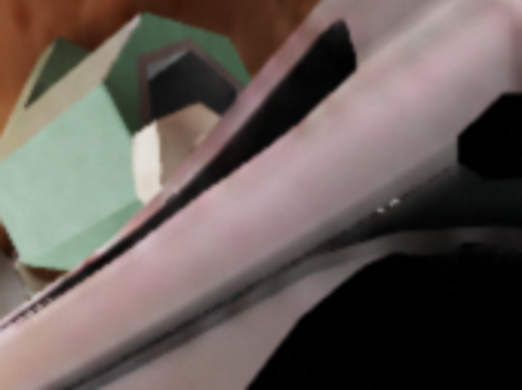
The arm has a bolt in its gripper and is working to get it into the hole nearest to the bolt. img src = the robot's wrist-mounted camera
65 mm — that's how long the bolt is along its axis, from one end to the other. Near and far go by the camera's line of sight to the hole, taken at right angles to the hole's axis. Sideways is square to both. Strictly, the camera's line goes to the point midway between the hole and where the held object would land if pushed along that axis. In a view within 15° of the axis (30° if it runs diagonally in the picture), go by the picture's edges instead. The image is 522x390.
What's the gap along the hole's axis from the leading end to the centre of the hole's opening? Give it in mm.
2.0 mm
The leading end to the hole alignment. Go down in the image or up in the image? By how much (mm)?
7.1 mm up
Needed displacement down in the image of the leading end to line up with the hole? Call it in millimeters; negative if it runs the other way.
-7.1
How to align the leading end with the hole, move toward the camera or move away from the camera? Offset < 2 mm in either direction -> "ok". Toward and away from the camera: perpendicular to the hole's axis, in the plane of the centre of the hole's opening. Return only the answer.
away
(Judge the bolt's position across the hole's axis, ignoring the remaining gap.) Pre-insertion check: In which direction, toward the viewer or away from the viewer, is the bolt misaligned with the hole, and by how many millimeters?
Toward the viewer, 11.6 mm
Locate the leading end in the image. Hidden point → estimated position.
(179, 177)
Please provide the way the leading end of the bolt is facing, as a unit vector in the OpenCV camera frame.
[-0.64, 0.42, 0.64]
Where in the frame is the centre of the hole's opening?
(195, 106)
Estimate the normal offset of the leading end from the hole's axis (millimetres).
13.6
